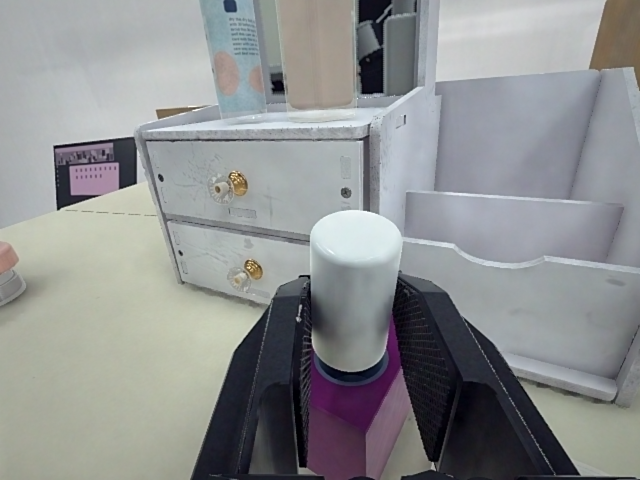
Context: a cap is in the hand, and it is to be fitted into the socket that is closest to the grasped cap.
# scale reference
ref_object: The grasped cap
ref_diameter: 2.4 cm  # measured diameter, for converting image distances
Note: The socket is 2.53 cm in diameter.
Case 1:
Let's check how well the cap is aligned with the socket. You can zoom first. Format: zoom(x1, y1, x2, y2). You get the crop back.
zoom(190, 100, 570, 480)
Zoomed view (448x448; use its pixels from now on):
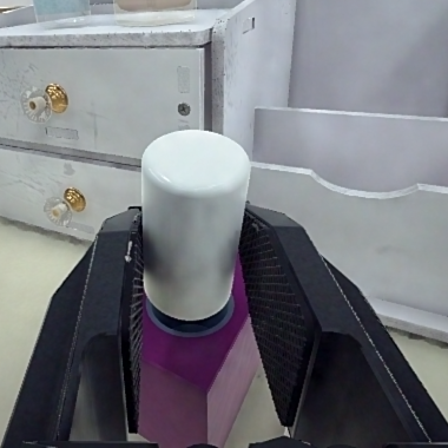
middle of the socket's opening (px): [189, 300]
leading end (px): [187, 281]
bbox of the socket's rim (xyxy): [150, 274, 228, 332]
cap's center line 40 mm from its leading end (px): [195, 163]
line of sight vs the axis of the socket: 45.2°
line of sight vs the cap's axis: 36.9°
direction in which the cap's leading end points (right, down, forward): [0.01, 0.81, 0.59]
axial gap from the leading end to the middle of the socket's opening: 19.0 mm
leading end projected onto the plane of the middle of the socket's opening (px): [189, 330]
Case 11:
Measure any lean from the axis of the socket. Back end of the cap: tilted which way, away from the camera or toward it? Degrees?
Toward the camera, 11.1°
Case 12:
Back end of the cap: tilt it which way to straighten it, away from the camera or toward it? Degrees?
Away from the camera, 11.1°
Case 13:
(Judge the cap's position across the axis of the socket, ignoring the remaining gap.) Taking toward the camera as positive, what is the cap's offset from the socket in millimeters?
12.0 mm
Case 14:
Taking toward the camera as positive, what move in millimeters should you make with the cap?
-12.0 mm
